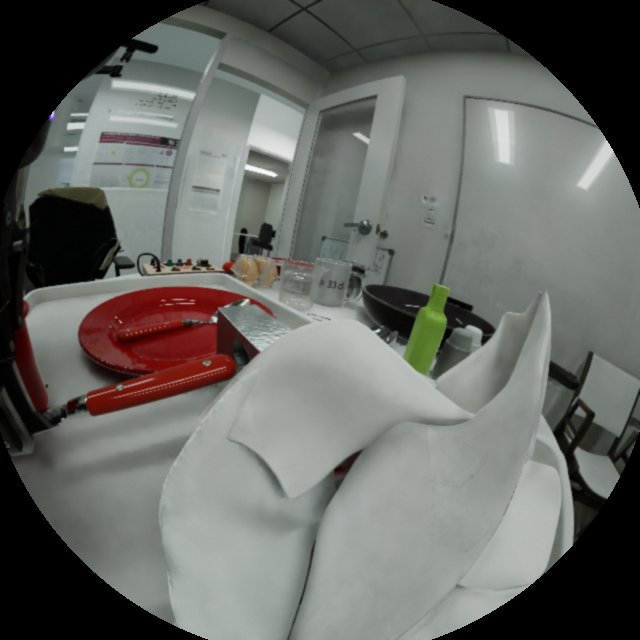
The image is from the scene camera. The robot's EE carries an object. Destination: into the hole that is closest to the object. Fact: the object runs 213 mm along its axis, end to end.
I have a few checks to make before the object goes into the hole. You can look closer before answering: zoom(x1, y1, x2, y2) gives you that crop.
zoom(120, 280, 270, 430)
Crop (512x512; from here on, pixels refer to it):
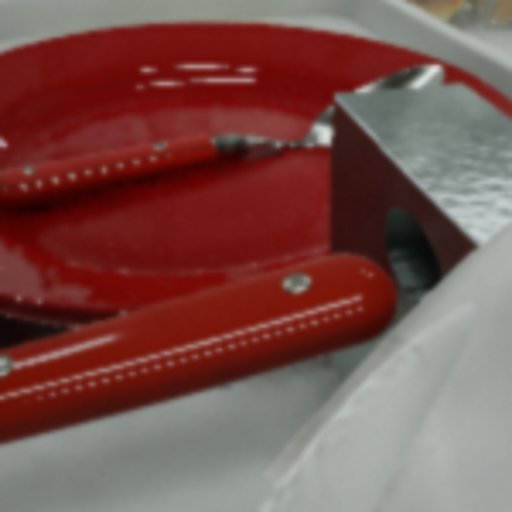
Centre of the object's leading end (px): (392, 284)
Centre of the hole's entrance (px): (412, 259)
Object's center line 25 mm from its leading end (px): (254, 325)
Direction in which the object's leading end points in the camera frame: [0.73, -0.19, 0.66]
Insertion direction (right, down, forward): [0.71, -0.10, 0.69]
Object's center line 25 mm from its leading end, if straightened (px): (253, 314)
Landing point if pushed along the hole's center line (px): (420, 278)
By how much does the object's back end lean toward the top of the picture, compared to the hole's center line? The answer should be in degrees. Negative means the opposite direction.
-4
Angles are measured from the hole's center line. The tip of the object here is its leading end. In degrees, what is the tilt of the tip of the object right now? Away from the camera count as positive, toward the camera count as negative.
-3°
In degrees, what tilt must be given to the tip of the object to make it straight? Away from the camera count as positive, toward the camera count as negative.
+3°
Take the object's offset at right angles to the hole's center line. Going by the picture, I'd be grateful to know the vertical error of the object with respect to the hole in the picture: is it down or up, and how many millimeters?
Down, 4 mm
